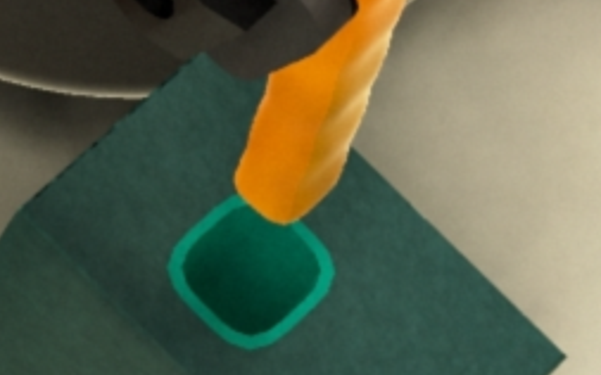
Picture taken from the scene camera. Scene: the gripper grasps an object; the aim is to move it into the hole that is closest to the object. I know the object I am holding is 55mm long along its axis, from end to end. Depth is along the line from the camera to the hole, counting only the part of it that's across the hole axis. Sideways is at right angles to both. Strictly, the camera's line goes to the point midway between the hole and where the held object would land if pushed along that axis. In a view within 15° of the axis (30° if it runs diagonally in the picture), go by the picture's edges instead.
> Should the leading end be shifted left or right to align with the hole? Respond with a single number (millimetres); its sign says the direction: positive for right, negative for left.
2.9
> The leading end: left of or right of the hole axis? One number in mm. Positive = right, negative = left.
-2.9
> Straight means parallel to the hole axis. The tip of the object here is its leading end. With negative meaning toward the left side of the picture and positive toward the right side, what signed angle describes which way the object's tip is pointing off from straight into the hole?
+9°
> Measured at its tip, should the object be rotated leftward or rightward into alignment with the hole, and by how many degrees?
Leftward, 9°
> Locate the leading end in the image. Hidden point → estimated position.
[284, 183]
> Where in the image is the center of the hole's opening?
[251, 269]
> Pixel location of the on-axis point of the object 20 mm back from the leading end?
[317, 90]
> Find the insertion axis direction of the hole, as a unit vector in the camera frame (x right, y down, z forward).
[-0.33, 0.47, 0.82]
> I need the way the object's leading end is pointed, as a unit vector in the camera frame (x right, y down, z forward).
[-0.18, 0.53, 0.83]
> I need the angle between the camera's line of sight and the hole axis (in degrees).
32°
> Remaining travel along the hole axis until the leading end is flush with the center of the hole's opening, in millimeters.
19.8 mm
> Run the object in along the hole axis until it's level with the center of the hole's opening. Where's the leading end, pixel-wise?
[226, 260]
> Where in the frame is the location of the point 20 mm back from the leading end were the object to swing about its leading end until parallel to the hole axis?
[346, 101]
